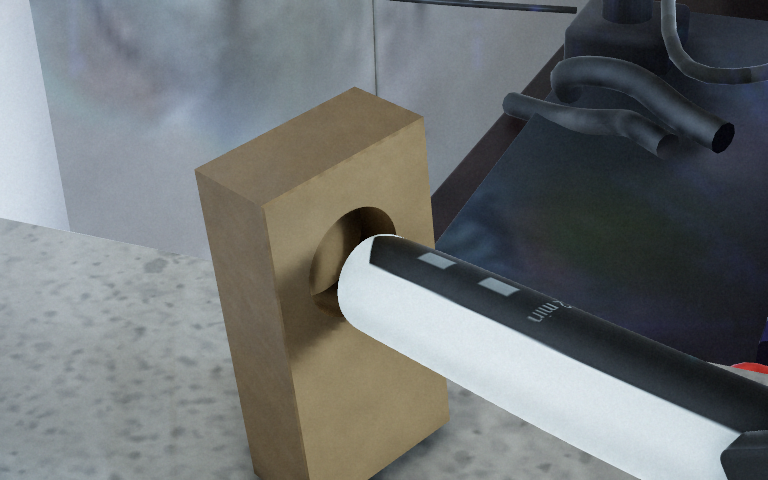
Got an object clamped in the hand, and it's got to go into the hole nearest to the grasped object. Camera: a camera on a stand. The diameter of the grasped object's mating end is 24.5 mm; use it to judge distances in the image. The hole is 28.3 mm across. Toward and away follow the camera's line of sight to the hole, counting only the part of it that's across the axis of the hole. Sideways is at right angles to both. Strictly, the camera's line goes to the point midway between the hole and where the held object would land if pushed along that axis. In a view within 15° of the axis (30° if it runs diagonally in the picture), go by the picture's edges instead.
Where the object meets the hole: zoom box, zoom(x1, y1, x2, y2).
zoom(270, 10, 740, 480)
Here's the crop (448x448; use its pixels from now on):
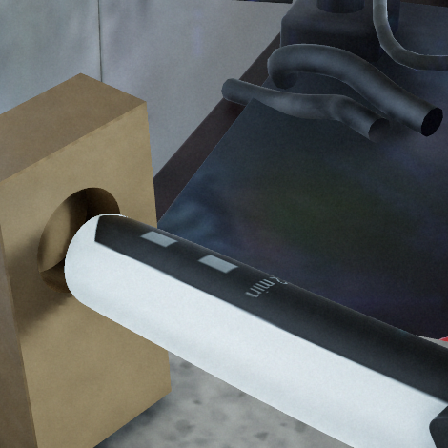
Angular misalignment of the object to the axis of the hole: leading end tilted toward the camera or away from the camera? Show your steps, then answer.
Leading end at [96, 257]
50 mm back along its center line: [251, 324]
If it were straight, that would be at [248, 343]
The difference has a component of 6.0 px toward the camera
At about 2.43 px/mm, that's 6.0 / 2.43 = 2.5 mm
Its back end leans asin(2.5 / 50) = 3° that way, so its leading end points away from the camera
So: away
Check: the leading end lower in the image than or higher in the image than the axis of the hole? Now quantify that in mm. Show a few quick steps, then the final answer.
Leading end at [96, 257], hole at [80, 240]
Gap along the axis ≈ 6.9 mm
Pushed straight in, it lands at [78, 246]
Its miss has a component of 6.2 px down in the image
Scale that way ≈ 4.03 px/mm
Offset = 6.2 / 4.03 = 1.5 mm
So: lower, 1.5 mm
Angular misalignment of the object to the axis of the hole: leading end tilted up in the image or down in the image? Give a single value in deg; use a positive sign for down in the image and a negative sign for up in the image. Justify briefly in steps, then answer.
Leading end at [96, 257]
50 mm back along its center line: [251, 324]
If it were straight, that would be at [248, 343]
The difference has a component of 17.8 px up in the image
At about 4.54 px/mm, that's 17.8 / 4.54 = 3.9 mm
Its back end leans asin(3.9 / 50) = 4° that way, so its leading end points down in the image
So: 4
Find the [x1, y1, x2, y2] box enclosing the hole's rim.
[37, 187, 120, 292]
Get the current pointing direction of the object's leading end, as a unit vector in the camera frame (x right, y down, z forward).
[-0.69, -0.28, 0.67]
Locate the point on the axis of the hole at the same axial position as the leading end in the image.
[98, 251]
